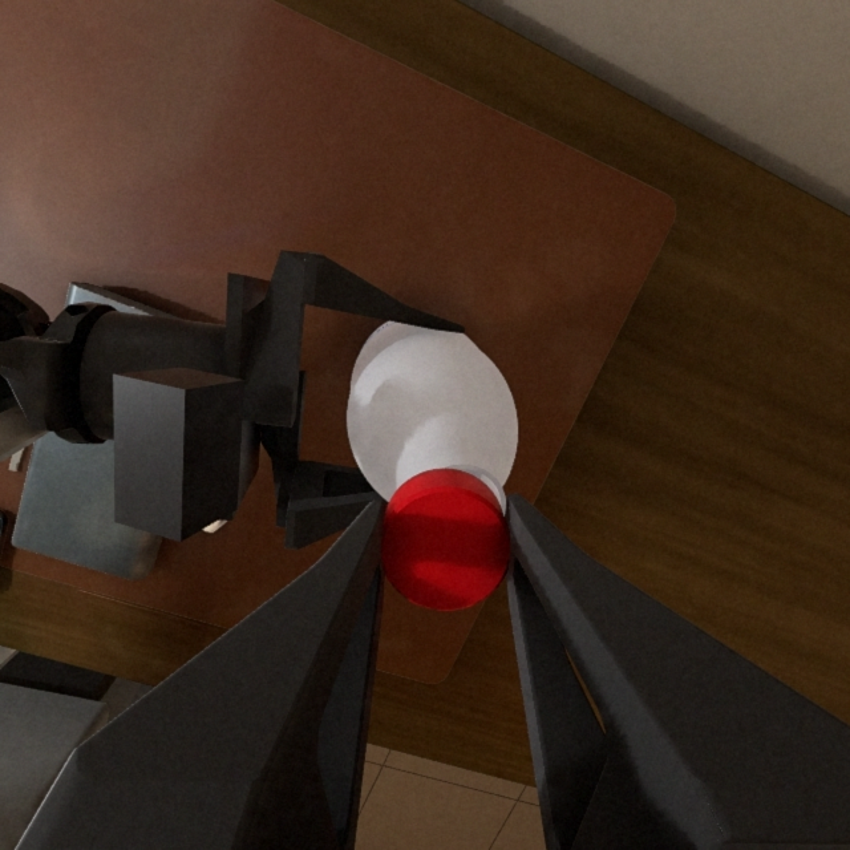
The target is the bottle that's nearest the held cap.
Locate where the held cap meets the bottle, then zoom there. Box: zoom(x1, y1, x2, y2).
zoom(330, 330, 570, 570)
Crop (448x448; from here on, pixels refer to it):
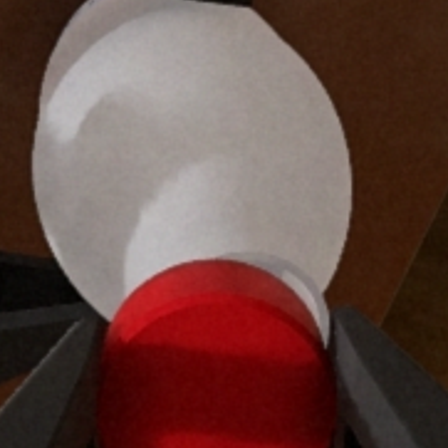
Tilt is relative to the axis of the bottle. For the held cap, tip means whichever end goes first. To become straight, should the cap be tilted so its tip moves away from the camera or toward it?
It should be tilted so its tip moves toward the camera.
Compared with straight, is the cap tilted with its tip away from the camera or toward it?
It's tilted with its tip away from the camera.
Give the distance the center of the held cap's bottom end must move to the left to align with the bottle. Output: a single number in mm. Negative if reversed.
-5.3
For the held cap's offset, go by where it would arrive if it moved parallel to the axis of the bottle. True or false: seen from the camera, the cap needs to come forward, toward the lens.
True
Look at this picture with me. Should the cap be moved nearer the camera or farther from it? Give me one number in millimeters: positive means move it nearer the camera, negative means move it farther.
+2.4 mm
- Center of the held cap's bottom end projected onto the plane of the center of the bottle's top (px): (211, 358)
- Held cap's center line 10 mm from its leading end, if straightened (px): (221, 401)
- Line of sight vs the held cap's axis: 22.6°
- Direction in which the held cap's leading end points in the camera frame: [0.01, -0.18, 0.98]
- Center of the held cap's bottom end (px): (213, 365)
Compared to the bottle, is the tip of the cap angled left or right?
Right.
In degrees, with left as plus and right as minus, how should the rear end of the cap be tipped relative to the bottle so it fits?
-3.4°
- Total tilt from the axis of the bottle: 6.2°
